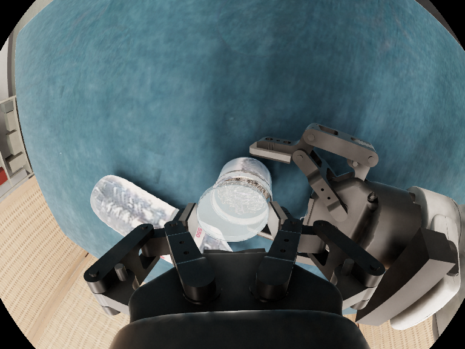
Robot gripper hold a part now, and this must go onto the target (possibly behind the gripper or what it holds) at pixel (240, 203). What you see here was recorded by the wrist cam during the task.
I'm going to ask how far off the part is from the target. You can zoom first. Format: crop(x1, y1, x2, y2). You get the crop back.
crop(170, 140, 310, 280)
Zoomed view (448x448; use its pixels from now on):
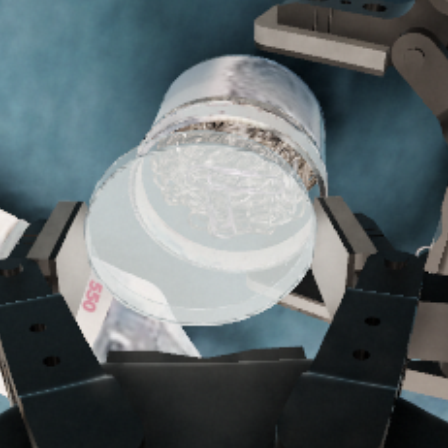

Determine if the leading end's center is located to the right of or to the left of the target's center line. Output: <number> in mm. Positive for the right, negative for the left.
-5

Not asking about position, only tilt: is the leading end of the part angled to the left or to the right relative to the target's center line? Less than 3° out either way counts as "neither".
Left

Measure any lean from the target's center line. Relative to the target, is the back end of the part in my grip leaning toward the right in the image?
Yes

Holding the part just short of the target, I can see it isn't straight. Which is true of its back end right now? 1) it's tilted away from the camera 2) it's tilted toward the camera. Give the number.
2

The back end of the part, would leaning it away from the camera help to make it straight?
Yes

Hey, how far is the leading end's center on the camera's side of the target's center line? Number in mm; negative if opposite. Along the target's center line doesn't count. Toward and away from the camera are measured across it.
-2
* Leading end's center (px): x=200, y=230
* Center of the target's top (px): x=226, y=202
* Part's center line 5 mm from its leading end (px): x=200, y=241
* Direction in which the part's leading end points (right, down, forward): [-0.02, -0.44, 0.90]
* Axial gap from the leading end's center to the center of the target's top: 12 mm
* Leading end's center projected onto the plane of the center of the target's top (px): x=207, y=203
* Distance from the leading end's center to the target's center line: 6 mm
